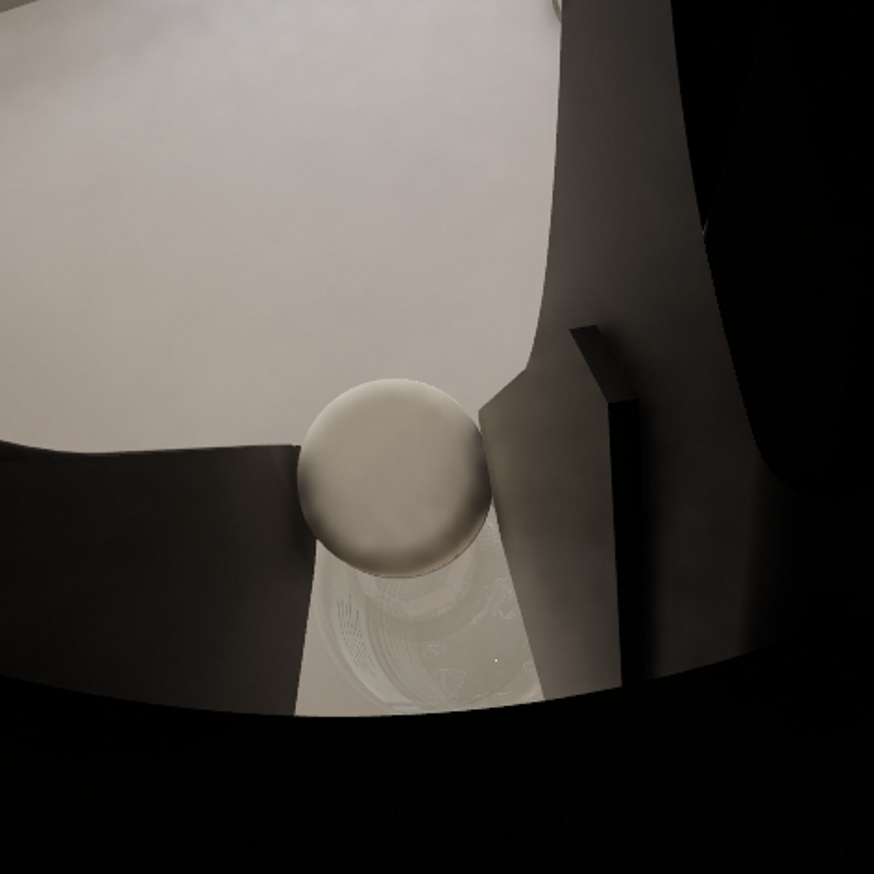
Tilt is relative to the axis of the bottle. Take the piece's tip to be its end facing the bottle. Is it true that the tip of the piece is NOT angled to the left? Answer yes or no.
no

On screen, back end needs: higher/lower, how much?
Higher, 6°

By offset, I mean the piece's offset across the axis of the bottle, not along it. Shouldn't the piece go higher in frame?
No

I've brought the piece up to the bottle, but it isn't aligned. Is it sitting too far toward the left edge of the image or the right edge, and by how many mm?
The right edge, 5 mm

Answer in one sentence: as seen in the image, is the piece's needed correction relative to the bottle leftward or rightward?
Its needed correction is leftward.

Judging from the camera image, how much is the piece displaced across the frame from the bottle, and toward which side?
5 mm toward the right
